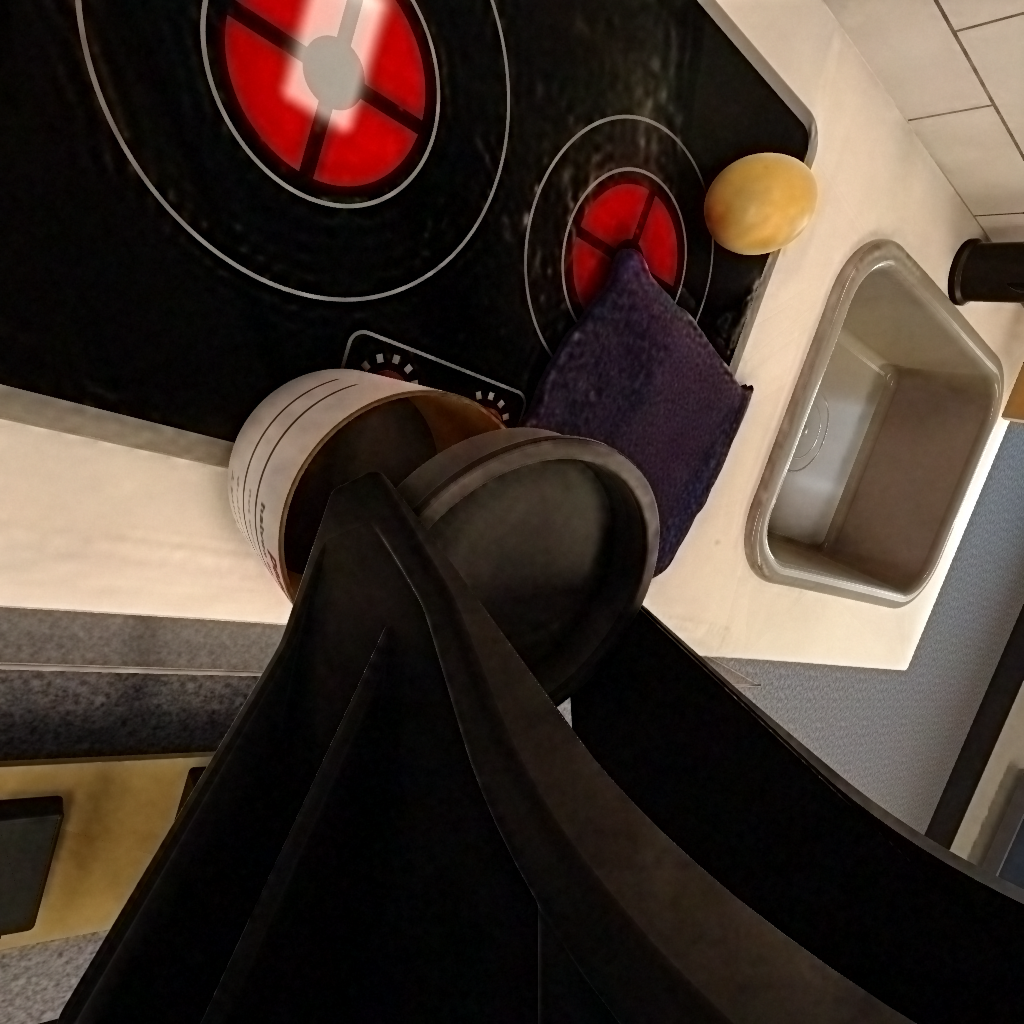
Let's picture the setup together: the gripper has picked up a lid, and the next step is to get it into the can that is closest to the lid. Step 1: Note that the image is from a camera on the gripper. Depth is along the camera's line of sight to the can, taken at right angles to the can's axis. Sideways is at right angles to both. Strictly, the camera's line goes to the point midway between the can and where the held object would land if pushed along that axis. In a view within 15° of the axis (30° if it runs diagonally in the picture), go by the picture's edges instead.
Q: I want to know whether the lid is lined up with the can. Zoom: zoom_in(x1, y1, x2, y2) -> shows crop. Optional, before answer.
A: zoom_in(160, 250, 700, 790)
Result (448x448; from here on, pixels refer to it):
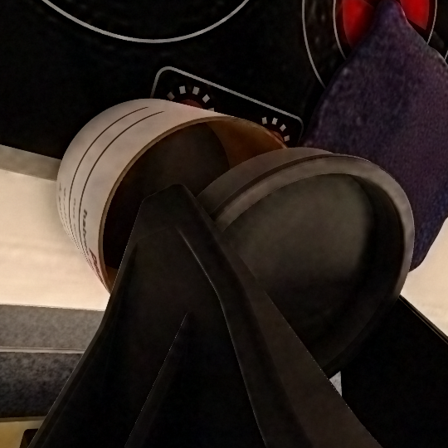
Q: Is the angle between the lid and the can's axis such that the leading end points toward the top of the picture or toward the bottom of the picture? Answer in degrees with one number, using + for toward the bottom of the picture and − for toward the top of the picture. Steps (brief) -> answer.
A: Leading end at (274, 267)
10 mm back along its center line: (297, 289)
If it were straight, that would be at (298, 283)
The difference has a component of 6.7 px toward the bottom of the picture
At about 4.5 px/mm, that's 6.7 / 4.5 = 1.5 mm
Its tail end leans asin(1.5 / 10) = 9° that way, so its leading end points toward the top of the picture
So: -9
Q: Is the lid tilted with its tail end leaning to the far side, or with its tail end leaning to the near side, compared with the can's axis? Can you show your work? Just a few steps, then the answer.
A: If it were straight, the lid would be seen about 40° from end-on
It's seen about 46° from end-on
Its tail end leans 46 - 40 = 6° to the far side, so its leading end points to the near side
So: Far side
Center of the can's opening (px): (215, 232)
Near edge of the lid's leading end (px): (182, 210)
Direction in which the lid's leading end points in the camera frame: [-0.53, -0.44, 0.72]
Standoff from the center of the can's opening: 29.2 mm
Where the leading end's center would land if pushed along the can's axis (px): (217, 230)
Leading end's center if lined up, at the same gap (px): (272, 269)
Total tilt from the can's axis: 10°
